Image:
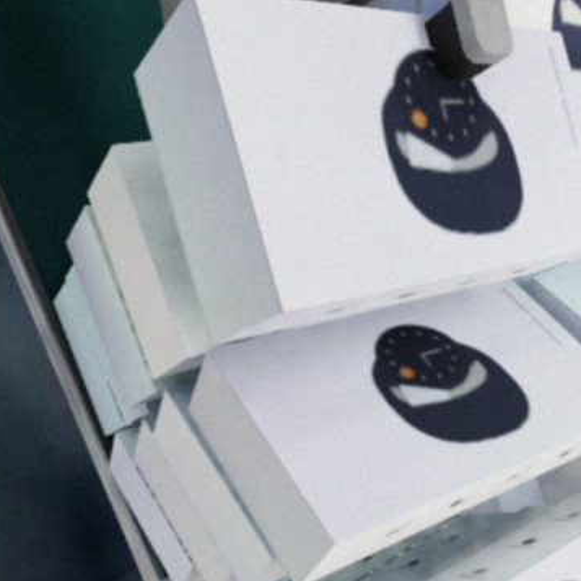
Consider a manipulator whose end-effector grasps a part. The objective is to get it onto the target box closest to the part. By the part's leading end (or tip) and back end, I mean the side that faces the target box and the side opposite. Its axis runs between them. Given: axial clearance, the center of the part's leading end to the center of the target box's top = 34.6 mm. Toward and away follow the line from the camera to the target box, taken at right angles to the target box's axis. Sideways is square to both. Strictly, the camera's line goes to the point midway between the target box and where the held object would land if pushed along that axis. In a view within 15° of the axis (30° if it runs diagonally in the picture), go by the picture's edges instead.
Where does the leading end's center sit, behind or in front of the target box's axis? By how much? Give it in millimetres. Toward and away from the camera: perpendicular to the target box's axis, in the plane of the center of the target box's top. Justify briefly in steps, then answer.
Leading end at [368, 193], target box at [324, 218]
Gap along the axis ≈ 34.6 mm
Pushed straight on, it lands at [310, 236]
Its miss has a component of 22.3 px toward the viewer
Scale that way ≈ 1.89 px/mm
Offset = 22.3 / 1.89 = 11.8 mm
So: 11.8 mm in front
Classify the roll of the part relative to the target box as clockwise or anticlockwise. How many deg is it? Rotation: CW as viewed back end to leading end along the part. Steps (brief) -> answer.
Across its leading end, its midline runs from [338, 82] to [399, 303]
Matched to the target box, that would run from [335, 82] to [401, 302]
So it's rolled about 2° clockwise
So: 2 degrees clockwise
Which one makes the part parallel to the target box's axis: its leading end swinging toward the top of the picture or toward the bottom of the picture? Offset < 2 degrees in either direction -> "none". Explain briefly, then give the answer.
Leading end at [368, 193]
30 mm back along its center line: [441, 149]
If it were straight, that would be at [435, 144]
The difference has a component of 7.0 px toward the bottom of the picture
At about 3.34 px/mm, that's 7.0 / 3.34 = 2.1 mm
Its back end leans asin(2.1 / 30) = 4° that way, so its leading end points toward the top of the picture
So: Down
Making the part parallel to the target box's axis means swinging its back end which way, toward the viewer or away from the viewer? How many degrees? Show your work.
If it were straight, the part would be seen about 49° from end-on
It's seen about 52° from end-on
Its back end leans 52 - 49 = 3° away from the viewer, so its leading end points toward the viewer
So: 3 degrees toward
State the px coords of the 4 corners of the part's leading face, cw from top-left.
[133, 74], [478, 88], [528, 274], [210, 345]
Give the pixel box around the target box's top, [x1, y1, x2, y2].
[111, 111, 484, 359]
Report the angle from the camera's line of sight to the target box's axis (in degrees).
45
